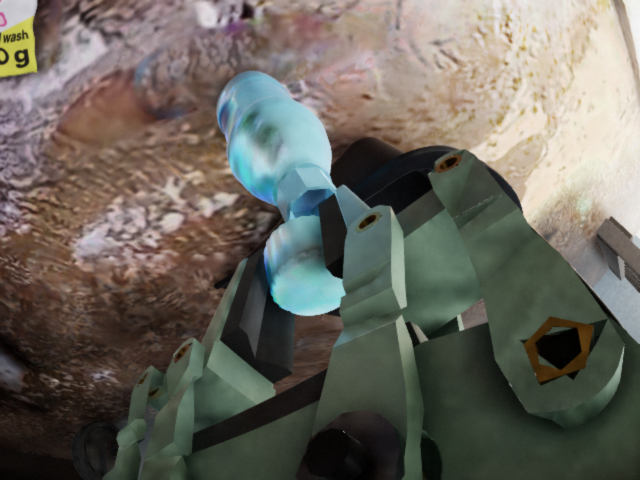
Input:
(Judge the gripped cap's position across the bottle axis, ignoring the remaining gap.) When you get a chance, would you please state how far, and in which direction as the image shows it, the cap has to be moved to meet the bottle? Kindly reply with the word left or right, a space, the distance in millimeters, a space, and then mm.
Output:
right 10 mm
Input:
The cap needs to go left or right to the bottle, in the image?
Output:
Right
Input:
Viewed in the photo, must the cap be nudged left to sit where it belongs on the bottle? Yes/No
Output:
No
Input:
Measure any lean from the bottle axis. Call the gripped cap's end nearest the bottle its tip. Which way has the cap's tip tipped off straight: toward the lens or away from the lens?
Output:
Away from the lens, by 7°.
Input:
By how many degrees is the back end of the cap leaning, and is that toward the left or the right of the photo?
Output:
5°, toward the left.
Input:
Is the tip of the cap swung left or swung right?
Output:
It's swung right.
